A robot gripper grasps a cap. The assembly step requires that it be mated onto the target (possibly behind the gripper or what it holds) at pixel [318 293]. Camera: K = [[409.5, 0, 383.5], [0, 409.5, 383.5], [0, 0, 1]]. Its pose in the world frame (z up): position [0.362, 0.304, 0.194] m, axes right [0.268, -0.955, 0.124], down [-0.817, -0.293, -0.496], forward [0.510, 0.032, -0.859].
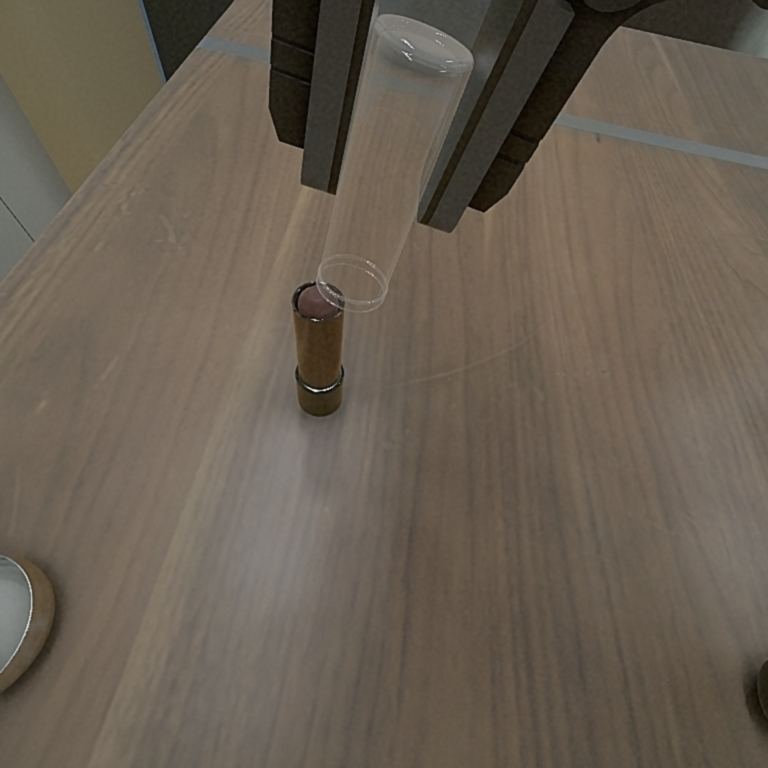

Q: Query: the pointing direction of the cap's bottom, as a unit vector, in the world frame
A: [-0.16, 0.13, -0.98]
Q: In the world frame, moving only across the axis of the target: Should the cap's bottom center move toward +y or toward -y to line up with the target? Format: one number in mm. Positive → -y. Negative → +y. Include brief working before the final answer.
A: Move to the right ≈ -8.7 mm, along [0.31, -0.95, 0.00]
Move away from the viewer ≈ 4.8 mm, along [0.95, 0.31, 0.00]
y: -8.7 × -0.95 + 4.8 × 0.31 = 9.8 mm
Answer: -9.8
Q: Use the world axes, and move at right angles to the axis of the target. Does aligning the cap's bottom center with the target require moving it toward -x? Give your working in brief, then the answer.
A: Move to the right ≈ -8.7 mm, along [0.31, -0.95, 0.00]
Move away from the viewer ≈ 4.8 mm, along [0.95, 0.31, 0.00]
x: -8.7 × 0.31 + 4.8 × 0.95 = 1.9 mm
Answer: No
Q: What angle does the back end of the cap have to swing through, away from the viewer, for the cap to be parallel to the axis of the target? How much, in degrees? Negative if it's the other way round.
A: -7
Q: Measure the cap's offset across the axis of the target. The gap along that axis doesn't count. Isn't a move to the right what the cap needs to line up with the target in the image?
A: No
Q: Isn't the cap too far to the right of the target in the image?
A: Yes
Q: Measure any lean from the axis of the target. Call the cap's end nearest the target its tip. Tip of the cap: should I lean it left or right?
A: Right.
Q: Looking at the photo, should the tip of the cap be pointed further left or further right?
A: It should be pointed further right.
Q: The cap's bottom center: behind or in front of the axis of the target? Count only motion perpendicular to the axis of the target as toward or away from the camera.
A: In front
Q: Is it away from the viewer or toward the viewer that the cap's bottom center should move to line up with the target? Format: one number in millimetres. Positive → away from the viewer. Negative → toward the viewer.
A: 4.8
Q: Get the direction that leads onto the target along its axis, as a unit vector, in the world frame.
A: [0.00, 0.00, -1.00]
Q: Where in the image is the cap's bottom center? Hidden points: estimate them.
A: [351, 287]
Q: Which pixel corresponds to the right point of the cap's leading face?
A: [384, 294]
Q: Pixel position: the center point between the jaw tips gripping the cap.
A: [391, 150]
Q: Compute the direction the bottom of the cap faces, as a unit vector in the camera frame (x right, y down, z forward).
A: [-0.29, 0.58, 0.76]
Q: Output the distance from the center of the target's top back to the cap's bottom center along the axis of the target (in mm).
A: 8.1 mm
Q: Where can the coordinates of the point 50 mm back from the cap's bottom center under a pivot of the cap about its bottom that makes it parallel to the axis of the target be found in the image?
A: [368, 58]
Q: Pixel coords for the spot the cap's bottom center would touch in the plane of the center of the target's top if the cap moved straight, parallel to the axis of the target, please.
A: [349, 308]
